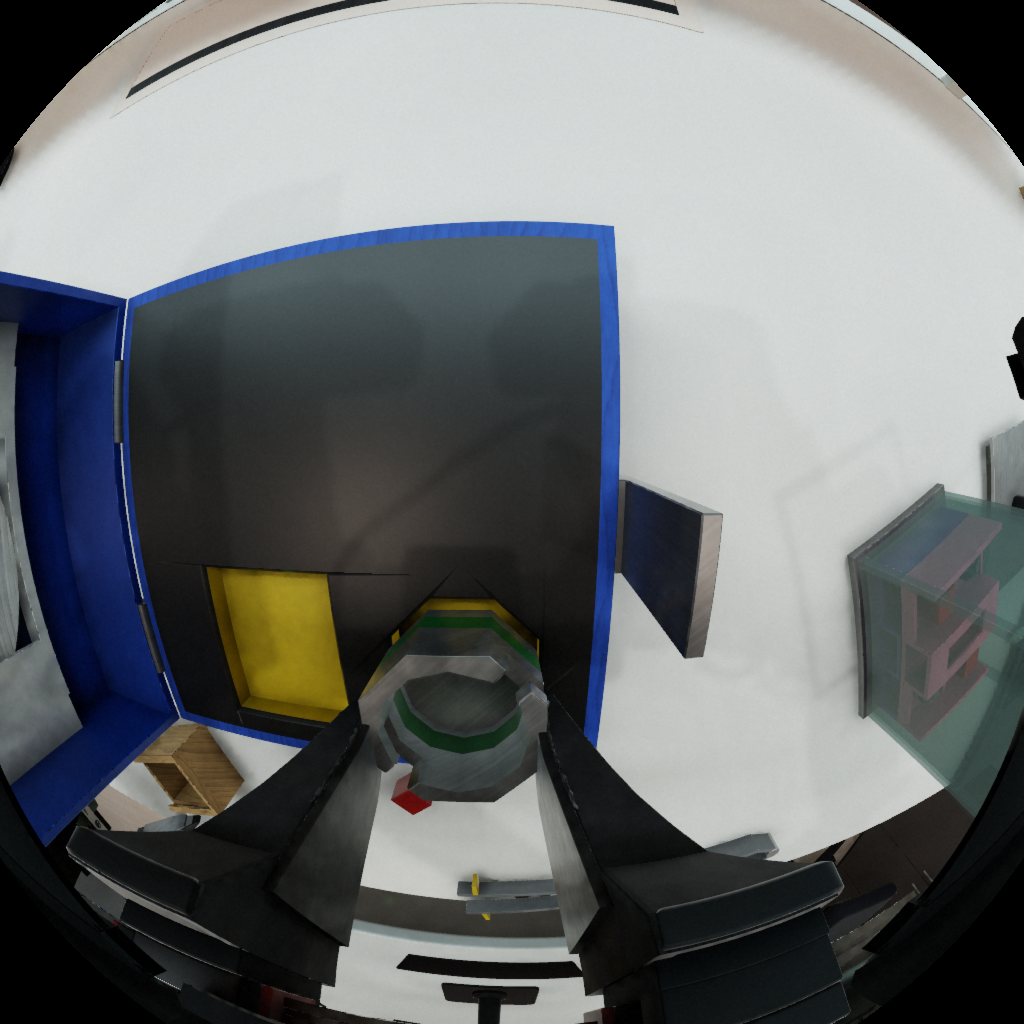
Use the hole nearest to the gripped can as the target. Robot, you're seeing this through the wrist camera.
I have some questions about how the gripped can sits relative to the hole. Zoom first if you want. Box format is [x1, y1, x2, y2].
[290, 510, 610, 830]
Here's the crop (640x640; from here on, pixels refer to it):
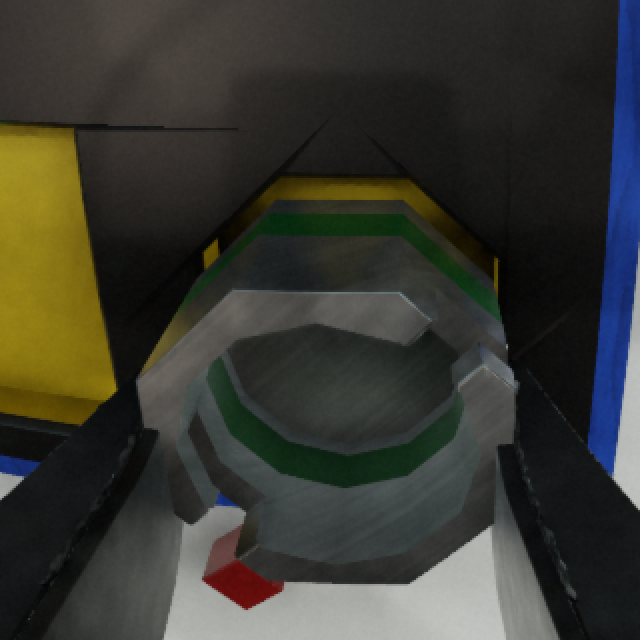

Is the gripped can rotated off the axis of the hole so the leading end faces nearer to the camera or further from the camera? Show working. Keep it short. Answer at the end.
Leading end at (345, 335)
30 mm back along its center line: (325, 456)
If it were straight, that would be at (318, 474)
The difference has a component of 18.1 px nearer to the camera
At about 6.34 px/mm, that's 18.1 / 6.34 = 2.9 mm
Its tail end leans asin(2.9 / 30) = 6° that way, so its leading end points further from the camera
Answer: Further

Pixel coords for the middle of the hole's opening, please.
(347, 316)

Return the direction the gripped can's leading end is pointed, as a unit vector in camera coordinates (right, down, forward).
[-0.03, -0.09, 1.00]

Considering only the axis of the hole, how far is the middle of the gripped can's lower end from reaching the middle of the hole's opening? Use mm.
5.0 mm
